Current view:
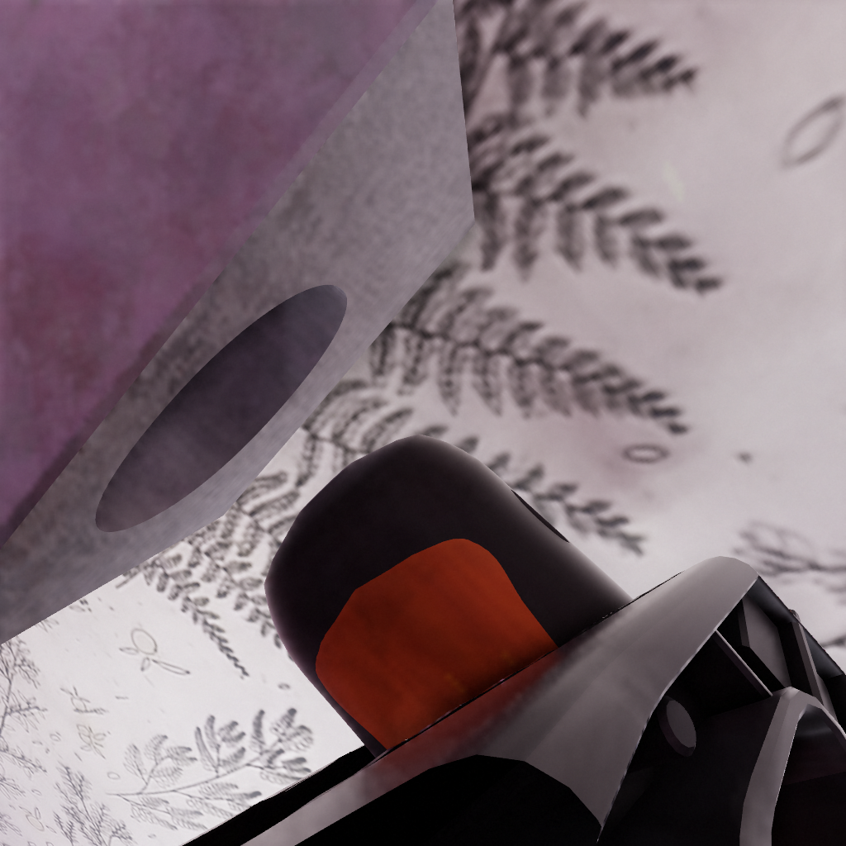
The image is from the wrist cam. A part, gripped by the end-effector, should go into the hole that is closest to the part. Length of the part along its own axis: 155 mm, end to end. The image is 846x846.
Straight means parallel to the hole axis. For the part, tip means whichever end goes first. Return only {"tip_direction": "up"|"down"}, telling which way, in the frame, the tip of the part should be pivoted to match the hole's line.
{"tip_direction": "down"}
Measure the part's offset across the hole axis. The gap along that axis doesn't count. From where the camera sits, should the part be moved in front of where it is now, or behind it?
in front
